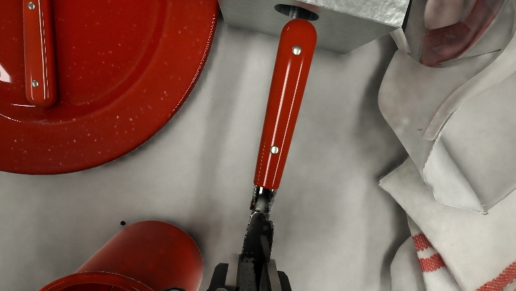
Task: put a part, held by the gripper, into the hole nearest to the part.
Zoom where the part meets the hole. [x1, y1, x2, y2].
[210, 0, 390, 180]
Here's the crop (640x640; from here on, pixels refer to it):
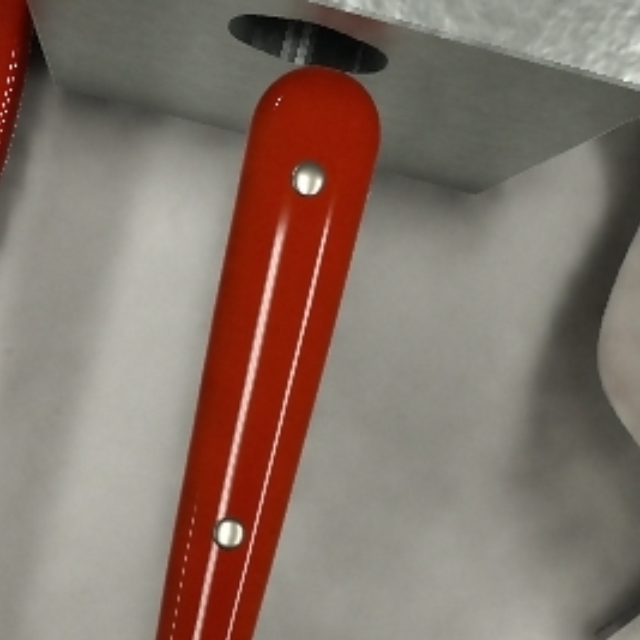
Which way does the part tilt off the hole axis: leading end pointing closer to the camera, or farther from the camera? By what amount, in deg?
Farther, 4°
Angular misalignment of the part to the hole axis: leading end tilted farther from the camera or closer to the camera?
Farther
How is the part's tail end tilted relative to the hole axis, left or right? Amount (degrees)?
Right, 1°
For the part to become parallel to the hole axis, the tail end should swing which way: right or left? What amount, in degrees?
Left, 1°
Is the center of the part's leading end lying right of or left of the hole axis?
Right
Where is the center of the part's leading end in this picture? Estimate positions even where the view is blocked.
(329, 70)
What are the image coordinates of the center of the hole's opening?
(307, 45)
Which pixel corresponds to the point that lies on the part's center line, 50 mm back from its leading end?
(251, 416)
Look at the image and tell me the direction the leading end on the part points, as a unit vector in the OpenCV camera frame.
[0.21, -0.97, -0.10]
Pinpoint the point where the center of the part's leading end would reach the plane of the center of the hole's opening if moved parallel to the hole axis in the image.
(333, 51)
